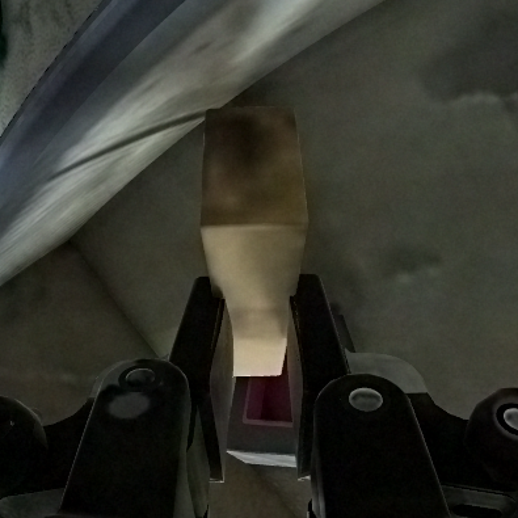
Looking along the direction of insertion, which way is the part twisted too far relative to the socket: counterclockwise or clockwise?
counterclockwise
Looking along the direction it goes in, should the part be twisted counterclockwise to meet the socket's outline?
No.
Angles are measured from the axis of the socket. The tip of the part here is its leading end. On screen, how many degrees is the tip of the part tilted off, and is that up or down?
6°, up
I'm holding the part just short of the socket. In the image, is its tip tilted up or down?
Up
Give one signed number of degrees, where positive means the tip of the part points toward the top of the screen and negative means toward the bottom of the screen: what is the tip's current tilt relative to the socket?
6
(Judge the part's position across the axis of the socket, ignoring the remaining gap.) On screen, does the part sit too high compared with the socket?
Yes
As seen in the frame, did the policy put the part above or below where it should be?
Above
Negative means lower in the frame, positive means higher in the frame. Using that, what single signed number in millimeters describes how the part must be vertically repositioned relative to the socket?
-6.1 mm
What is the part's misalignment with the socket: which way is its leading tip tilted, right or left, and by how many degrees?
Left, 16 degrees
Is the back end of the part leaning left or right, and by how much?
Right, 16°
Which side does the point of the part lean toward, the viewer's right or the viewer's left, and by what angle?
The viewer's left, 16°
